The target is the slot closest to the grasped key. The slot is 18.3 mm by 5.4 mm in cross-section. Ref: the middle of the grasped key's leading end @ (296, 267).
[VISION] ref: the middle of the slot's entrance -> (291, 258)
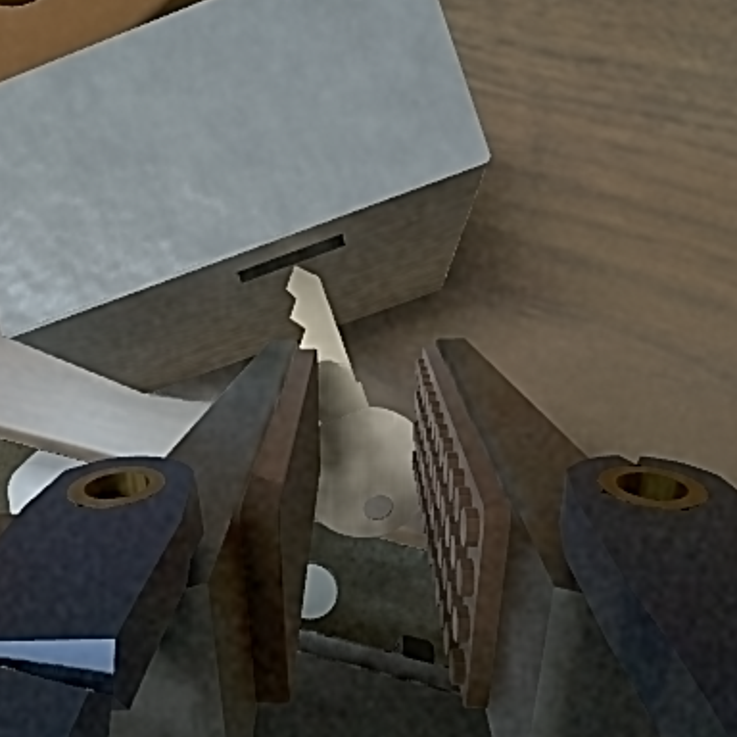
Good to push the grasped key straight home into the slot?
Yes. It's lined up and straight, so slide it straight in.
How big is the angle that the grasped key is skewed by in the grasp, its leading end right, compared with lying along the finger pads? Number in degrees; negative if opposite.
-19
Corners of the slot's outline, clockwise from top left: (234, 272), (344, 232), (345, 245), (241, 283)
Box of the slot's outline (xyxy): [234, 232, 345, 283]
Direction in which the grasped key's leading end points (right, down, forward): [-0.32, -0.95, -0.02]
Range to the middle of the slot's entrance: 11.3 cm
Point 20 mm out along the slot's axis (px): (330, 376)
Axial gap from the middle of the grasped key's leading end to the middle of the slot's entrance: 1.6 mm
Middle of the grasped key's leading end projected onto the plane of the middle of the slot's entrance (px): (293, 258)
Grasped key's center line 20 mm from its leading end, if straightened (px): (335, 384)
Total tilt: 2 degrees
